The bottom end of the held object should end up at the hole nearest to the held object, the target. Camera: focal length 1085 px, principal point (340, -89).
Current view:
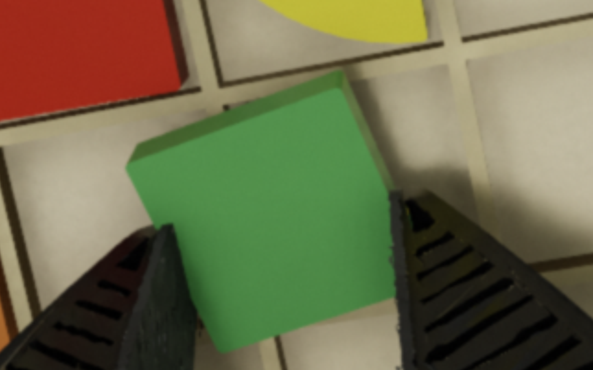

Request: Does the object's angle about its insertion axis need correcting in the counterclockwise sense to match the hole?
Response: No.
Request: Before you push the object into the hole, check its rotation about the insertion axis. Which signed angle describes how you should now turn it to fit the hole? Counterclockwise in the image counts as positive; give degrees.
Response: -10°
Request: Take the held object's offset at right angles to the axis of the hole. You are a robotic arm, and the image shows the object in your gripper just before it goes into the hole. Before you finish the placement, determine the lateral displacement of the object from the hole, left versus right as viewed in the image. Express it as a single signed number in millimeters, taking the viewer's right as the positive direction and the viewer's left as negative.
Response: -8.3 mm
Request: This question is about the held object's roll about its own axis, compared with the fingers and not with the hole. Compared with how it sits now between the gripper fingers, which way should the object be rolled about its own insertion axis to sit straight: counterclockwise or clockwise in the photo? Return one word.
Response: clockwise
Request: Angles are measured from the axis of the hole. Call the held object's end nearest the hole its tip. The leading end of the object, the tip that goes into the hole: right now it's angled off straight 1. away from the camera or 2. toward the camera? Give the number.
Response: 2
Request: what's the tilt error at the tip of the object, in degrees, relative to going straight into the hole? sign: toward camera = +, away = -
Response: +8°
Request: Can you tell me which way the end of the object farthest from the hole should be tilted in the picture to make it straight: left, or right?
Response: Left
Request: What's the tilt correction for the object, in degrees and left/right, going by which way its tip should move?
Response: 4° right
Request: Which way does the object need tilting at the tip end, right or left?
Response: Right
